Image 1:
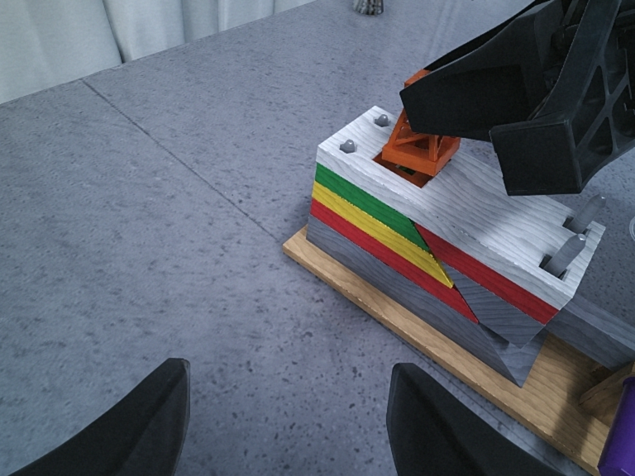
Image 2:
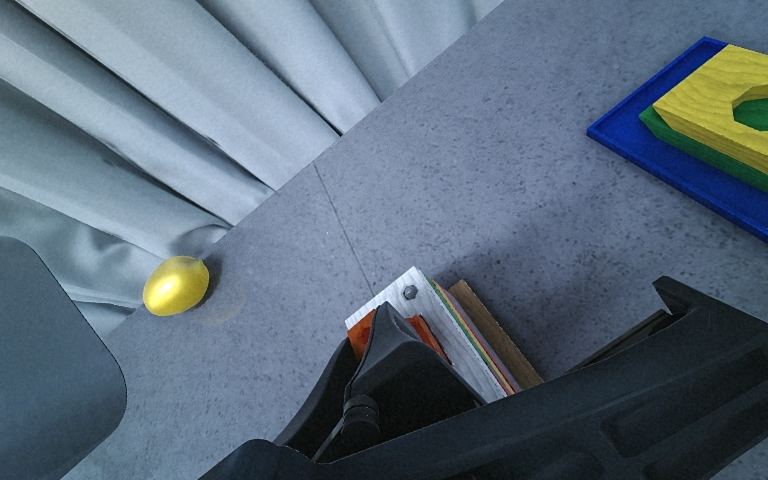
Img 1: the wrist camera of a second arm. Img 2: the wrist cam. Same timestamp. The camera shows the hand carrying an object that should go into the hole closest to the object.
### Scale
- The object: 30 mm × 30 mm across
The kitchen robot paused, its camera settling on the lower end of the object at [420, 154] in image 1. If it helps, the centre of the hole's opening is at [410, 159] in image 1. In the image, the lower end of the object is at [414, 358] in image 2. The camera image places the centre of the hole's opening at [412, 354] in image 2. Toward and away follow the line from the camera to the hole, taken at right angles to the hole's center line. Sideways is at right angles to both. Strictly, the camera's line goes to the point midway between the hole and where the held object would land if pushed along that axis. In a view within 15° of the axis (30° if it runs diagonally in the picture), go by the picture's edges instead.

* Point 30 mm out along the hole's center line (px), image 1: [427, 110]
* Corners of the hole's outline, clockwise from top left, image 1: [369, 158], [401, 133], [450, 159], [421, 188]
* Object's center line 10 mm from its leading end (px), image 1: [422, 137]
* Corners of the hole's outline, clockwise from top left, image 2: [376, 345], [420, 312], [453, 364], [403, 400]
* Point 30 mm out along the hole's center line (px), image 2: [385, 348]
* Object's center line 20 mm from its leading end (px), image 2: [392, 347]
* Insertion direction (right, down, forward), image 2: [0.47, 0.38, 0.79]
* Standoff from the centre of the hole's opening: 4.6 mm
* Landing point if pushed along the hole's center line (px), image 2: [417, 359]
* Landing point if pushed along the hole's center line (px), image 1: [418, 161]

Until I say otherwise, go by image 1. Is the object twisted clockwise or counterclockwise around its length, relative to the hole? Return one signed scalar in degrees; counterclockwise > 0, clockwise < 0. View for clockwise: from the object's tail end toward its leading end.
2

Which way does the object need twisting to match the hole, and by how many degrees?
Clockwise, 2°

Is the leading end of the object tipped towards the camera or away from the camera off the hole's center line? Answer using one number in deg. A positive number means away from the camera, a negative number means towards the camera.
-2

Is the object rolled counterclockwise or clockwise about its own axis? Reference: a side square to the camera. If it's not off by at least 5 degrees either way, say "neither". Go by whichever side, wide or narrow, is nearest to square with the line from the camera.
Clockwise

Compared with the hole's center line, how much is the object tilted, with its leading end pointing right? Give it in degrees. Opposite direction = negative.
11

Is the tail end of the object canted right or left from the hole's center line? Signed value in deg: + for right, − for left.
-11

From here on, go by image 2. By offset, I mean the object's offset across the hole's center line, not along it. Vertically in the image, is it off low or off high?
Low

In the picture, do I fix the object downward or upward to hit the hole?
Fix it upward in the picture.

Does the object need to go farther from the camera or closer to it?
Farther from the camera, by 3.6 mm.

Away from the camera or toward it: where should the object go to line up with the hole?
Away from it
